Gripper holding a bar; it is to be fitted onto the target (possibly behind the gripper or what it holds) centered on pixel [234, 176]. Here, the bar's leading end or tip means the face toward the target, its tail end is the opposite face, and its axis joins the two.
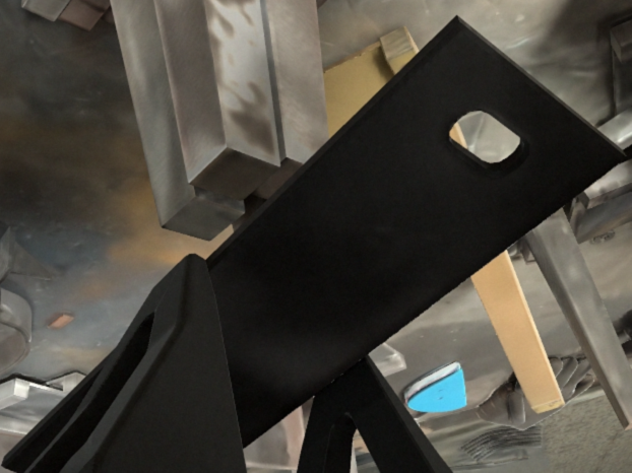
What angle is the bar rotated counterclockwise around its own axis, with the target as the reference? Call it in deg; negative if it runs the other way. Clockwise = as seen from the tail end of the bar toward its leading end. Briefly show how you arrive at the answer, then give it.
Across its leading end, its midline runs from (176, 280) to (333, 367)
Matched to the target, that would run from (175, 281) to (335, 366)
So it's rolled about 1° clockwise
Answer: -1
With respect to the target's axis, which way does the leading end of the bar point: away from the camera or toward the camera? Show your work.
If it were straight, the bar would be seen about 66° from end-on
It's seen about 46° from end-on
Its tail end leans 66 - 46 = 20° toward the camera, so its leading end points away from the camera
Answer: Away
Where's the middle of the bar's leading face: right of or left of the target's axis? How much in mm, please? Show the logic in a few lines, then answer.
Leading end at (259, 326), target at (234, 176)
Gap along the axis ≈ 38.7 mm
Pushed straight on, it lands at (236, 183)
Its miss has a component of 1.0 px right
Scale that way ≈ 4.12 px/mm
Offset = 1.0 / 4.12 = 0.2 mm
Answer: Right, 0.2 mm
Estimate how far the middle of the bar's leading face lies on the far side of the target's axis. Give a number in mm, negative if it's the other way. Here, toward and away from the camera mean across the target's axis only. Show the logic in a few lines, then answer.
Leading end at (259, 326), target at (234, 176)
Gap along the axis ≈ 38.7 mm
Pushed straight on, it lands at (236, 183)
Its miss has a component of 7.5 px away from the camera
Scale that way ≈ 2.41 px/mm
Offset = 7.5 / 2.41 = 3.1 mm
Answer: 3.1
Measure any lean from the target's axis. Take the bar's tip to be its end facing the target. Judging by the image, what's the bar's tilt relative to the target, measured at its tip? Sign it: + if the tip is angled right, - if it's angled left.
8°
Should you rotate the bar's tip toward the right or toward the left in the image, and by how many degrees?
Toward the left, 8°
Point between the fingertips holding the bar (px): (266, 320)
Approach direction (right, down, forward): [-0.18, -0.84, 0.52]
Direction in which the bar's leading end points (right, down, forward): [-0.02, -0.63, 0.78]
